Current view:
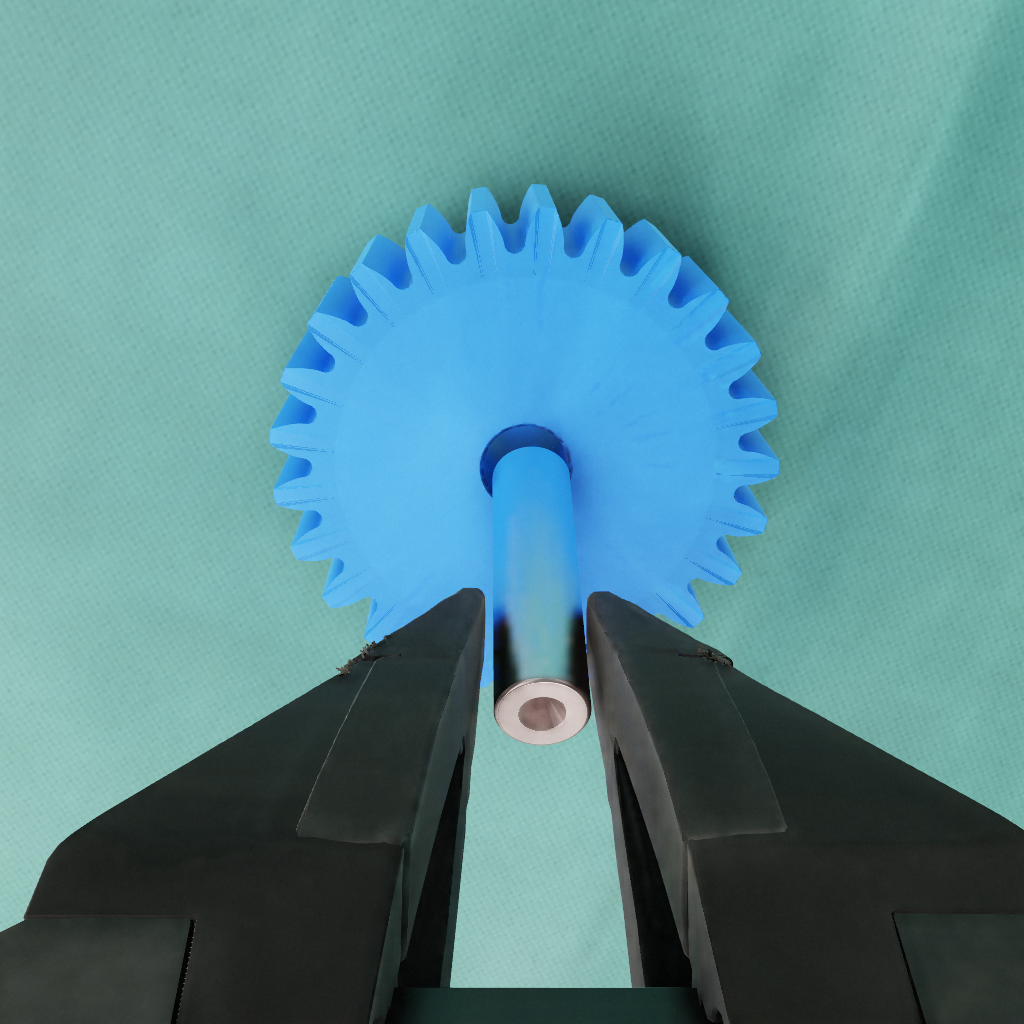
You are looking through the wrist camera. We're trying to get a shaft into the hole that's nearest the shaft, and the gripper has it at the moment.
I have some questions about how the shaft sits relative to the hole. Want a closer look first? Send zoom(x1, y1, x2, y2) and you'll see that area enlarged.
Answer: zoom(320, 350, 680, 710)
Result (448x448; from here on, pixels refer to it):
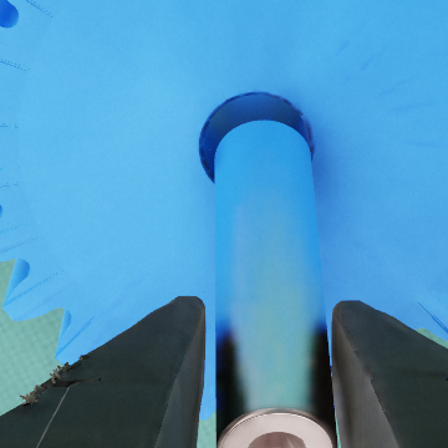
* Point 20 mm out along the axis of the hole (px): (262, 204)
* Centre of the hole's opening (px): (256, 146)
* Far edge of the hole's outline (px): (261, 196)
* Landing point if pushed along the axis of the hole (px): (261, 147)
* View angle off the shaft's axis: 35 degrees
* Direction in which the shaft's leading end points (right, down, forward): [-0.02, -0.60, 0.80]
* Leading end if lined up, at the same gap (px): (257, 157)
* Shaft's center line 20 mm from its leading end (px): (267, 259)
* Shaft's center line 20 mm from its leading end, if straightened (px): (269, 218)
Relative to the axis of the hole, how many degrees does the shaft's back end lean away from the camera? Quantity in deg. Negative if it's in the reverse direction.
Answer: +15
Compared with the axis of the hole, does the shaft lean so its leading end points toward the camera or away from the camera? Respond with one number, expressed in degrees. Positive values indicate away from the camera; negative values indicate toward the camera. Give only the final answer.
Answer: -15
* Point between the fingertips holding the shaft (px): (269, 325)
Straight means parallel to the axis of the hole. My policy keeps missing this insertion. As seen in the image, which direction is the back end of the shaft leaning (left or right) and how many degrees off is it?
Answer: Left, 2 degrees
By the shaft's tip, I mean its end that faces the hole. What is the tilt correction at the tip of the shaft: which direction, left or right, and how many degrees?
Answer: Left, 2°
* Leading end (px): (262, 157)
